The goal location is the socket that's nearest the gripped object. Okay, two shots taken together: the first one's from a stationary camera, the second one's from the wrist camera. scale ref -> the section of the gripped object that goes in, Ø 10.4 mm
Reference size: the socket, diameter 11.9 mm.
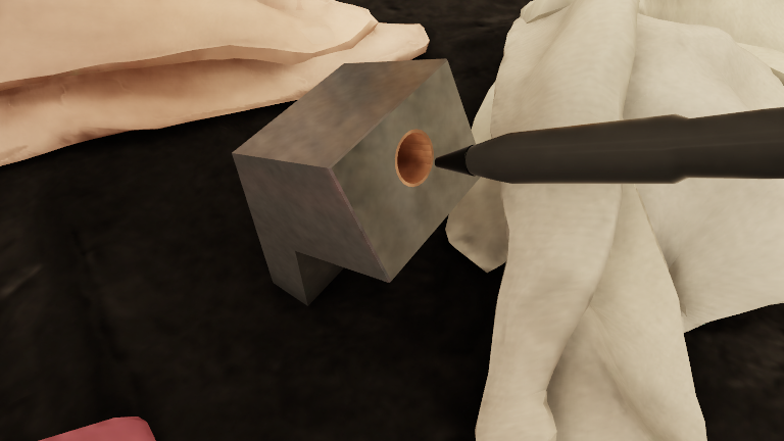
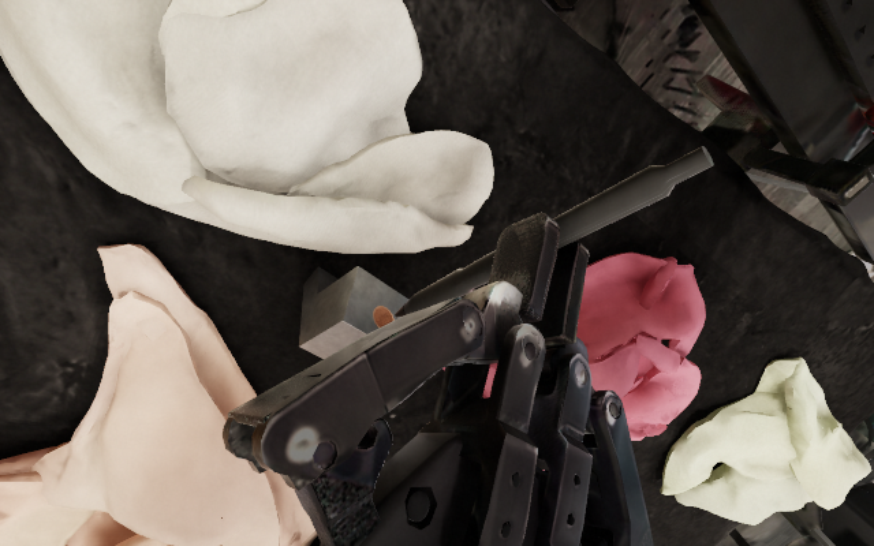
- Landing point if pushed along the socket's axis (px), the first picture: [409, 159]
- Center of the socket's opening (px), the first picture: [415, 158]
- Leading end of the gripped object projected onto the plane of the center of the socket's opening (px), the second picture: [385, 321]

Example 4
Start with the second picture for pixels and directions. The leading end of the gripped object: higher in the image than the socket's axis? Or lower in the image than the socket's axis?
Lower

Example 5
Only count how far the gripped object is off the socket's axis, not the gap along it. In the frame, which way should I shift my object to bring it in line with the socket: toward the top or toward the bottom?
top
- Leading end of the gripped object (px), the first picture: [437, 162]
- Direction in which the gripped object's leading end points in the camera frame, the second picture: [-0.63, 0.36, 0.68]
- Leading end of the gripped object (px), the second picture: [396, 315]

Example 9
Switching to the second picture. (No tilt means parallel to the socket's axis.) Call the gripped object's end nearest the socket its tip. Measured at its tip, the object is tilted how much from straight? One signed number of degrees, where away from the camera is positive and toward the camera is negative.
+8°

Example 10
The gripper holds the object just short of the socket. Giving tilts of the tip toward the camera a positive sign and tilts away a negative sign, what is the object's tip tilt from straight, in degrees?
-8°
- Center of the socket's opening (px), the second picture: [383, 318]
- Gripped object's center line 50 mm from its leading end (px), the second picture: [466, 279]

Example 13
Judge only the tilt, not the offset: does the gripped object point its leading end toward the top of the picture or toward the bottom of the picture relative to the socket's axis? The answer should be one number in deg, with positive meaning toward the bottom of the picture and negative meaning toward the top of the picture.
-1
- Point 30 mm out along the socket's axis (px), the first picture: [528, 171]
